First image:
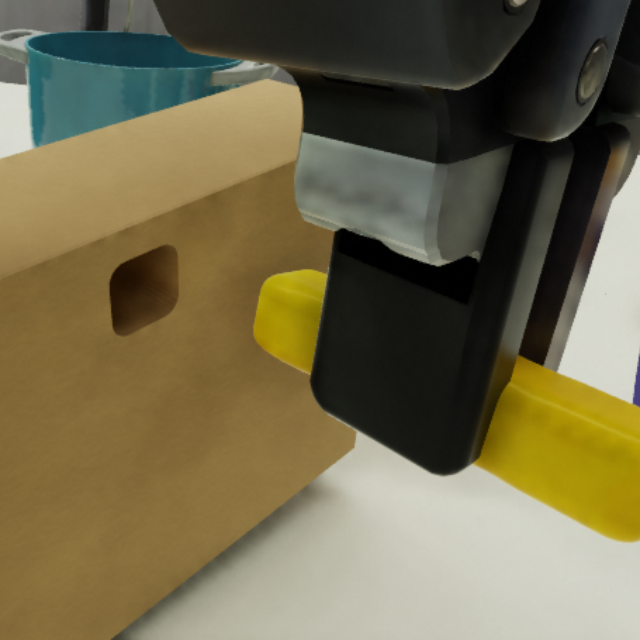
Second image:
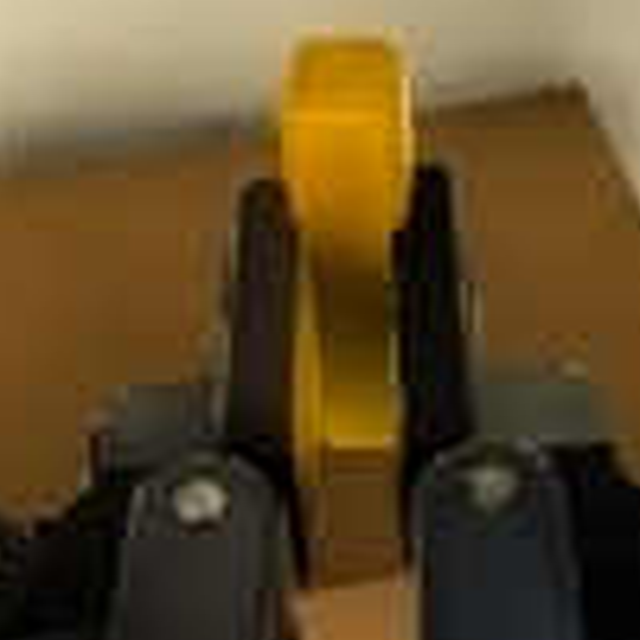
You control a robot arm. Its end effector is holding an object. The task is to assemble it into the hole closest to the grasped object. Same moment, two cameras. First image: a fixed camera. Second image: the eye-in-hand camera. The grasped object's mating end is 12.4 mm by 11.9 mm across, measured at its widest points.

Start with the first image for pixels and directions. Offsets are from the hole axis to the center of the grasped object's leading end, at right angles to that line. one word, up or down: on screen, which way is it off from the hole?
up

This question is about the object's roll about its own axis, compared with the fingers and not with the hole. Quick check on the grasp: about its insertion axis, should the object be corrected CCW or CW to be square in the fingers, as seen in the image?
CCW

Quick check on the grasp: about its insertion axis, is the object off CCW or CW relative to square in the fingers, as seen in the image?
CW

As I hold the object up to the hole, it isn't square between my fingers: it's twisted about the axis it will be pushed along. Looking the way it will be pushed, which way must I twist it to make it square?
Counterclockwise

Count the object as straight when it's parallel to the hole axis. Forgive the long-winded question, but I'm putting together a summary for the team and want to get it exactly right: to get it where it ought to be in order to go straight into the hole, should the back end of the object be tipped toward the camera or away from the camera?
Away

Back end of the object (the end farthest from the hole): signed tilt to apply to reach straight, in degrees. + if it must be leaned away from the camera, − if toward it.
2°

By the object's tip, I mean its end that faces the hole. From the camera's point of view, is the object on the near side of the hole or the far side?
The far side.

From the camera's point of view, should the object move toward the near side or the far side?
Toward the near side.

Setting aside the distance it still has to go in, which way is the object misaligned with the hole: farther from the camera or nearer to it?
Farther

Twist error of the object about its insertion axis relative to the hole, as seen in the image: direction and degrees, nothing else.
clockwise 14°

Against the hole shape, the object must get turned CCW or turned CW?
CCW
